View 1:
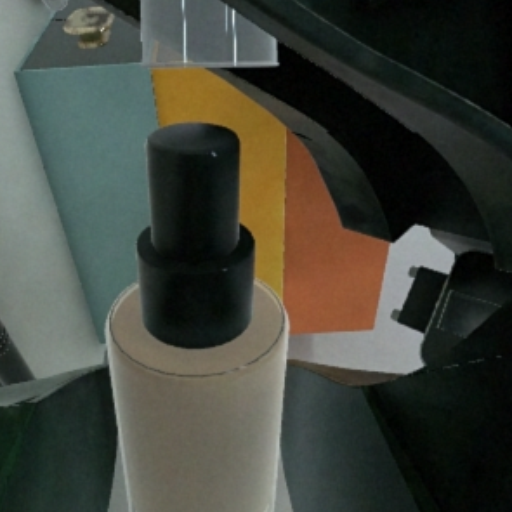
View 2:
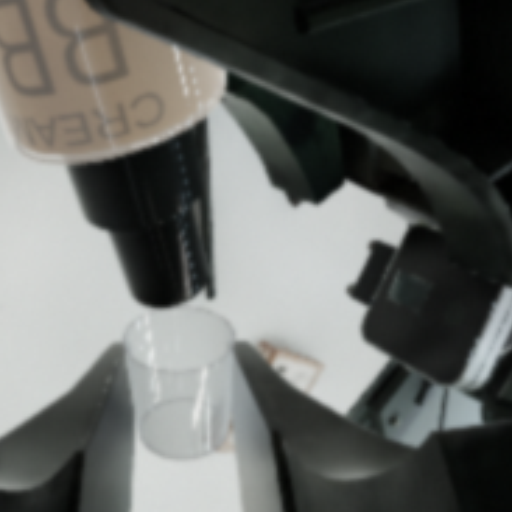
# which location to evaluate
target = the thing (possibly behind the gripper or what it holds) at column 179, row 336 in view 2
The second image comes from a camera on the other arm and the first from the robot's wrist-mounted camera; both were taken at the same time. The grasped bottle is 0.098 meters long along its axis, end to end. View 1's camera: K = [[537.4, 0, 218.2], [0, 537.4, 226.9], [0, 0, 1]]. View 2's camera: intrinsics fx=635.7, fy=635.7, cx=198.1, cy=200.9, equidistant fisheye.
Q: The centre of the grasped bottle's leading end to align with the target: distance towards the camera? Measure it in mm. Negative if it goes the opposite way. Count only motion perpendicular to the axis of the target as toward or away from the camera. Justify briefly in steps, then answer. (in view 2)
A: View 2: leading end at (170, 283), target at (179, 336)
View 1: leading end at (192, 134), target at (209, 66)
Let g be the gap along the axis, d the offset away from view 2's camera, and s the offset to the right in view 2
s ≈ -1.2 mm
In view 2 it looks 10.5 mm out along the axis: 0.81 g + 0.59 d = 10.5
In view 1 it looks -3.0 mm across the axis (right is positive): -0.8 d + 0.59 s = -3.0
Solving: g = 10.9 mm, d = 2.9 mm
=> 2.9
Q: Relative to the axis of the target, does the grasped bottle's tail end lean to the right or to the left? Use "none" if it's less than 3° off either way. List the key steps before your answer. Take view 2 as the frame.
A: Leading end at (170, 283)
50 mm back along its center line: (97, 40)
If it were straight, that would be at (158, 23)
The difference has a component of 59.4 px to the left
At about 6.17 px/mm, that's 59.4 / 6.17 = 9.6 mm
Its tail end leans asin(9.6 / 50) = 11° that way, so its leading end points to the right
=> Left
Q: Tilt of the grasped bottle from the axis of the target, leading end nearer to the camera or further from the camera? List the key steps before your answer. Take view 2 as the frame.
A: If it were straight, the grasped bottle would be seen about 59° from end-on
It's seen about 52° from end-on
Its tail end leans 59 - 52 = 7° nearer to the camera, so its leading end points further from the camera
=> Further
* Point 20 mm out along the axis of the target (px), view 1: (211, 186)
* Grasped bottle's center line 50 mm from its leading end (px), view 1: (198, 357)
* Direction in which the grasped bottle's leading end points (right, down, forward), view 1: [0.00, -0.87, -0.49]
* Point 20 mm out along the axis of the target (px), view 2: (174, 249)
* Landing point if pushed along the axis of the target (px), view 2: (172, 328)
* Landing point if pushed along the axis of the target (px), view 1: (190, 66)
